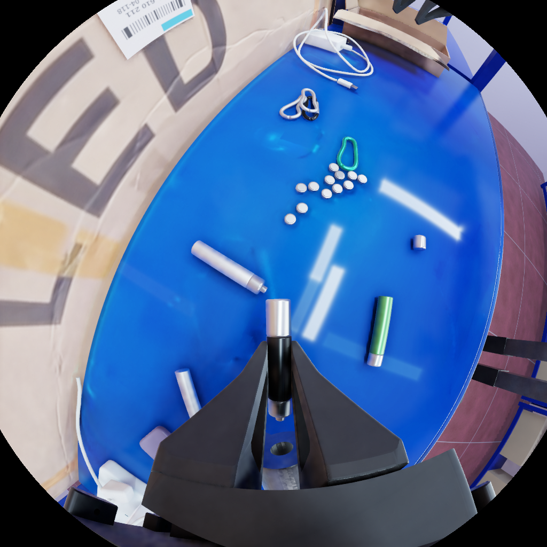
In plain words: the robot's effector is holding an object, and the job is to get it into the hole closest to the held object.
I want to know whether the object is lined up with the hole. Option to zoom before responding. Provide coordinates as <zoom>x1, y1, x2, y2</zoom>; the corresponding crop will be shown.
<zoom>200, 320, 370, 490</zoom>
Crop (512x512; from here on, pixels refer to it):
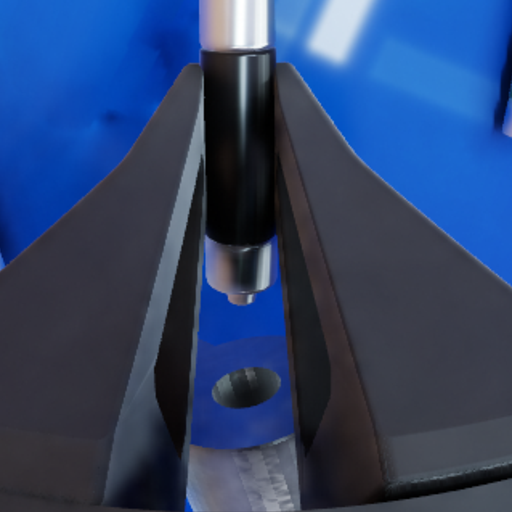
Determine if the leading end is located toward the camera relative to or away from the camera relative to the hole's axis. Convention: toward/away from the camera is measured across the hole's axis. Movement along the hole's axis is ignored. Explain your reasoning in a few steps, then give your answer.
Leading end at (241, 299), hole at (246, 387)
Gap along the axis ≈ 22.1 mm
Pushed straight in, it lands at (267, 388)
Its miss has a component of 6.1 px toward the camera
Scale that way ≈ 2.98 px/mm
Offset = 6.1 / 2.98 = 2.0 mm
Answer: toward
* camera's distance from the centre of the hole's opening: 13.8 cm
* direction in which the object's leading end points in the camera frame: [0.02, 0.99, -0.14]
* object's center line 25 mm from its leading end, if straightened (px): (209, 178)
